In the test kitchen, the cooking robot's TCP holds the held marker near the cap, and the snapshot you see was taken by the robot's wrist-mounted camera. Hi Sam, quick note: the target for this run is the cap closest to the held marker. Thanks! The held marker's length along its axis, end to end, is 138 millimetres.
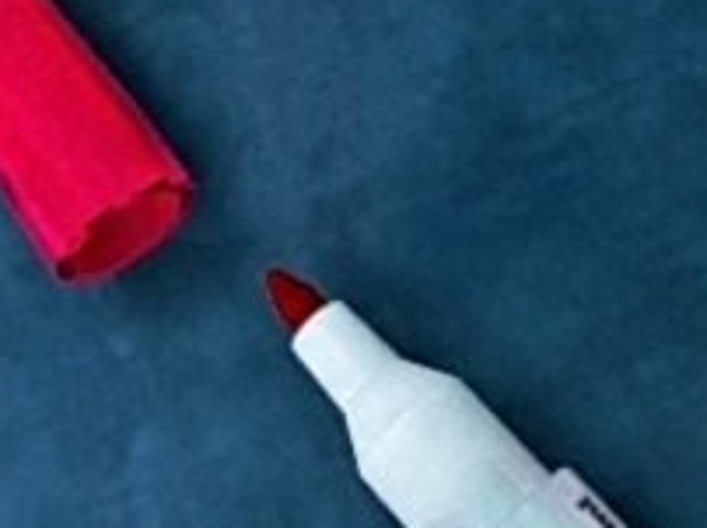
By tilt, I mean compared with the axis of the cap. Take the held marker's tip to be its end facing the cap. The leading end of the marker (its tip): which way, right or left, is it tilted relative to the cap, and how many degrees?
Left, 6°

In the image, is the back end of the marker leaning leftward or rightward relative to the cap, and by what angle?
Rightward, 6°

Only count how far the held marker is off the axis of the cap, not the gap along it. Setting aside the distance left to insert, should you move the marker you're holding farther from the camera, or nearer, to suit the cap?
Farther

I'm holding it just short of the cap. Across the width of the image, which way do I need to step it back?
To the left.
